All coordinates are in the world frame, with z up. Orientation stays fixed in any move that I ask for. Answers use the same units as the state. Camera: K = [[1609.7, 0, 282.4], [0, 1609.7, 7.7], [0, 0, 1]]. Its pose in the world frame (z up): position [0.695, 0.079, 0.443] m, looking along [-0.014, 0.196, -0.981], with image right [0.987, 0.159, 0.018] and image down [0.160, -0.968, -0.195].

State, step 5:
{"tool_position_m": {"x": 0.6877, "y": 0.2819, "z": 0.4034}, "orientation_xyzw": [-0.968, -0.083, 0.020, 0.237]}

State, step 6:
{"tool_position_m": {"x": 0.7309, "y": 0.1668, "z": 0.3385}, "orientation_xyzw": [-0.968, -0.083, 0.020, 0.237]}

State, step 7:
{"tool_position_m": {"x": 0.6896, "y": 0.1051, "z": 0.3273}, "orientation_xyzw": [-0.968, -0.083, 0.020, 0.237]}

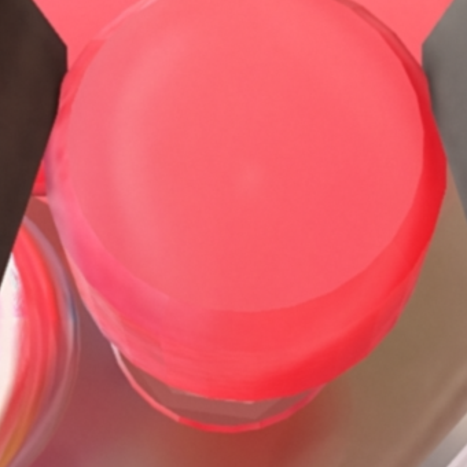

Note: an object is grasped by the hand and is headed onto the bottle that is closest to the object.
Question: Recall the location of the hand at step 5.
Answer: {"x": 0.6877, "y": 0.2819, "z": 0.4034}
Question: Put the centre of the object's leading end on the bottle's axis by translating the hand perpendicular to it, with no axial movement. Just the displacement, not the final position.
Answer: {"x": -0.0013, "y": -0.0060, "z": 0.0000}
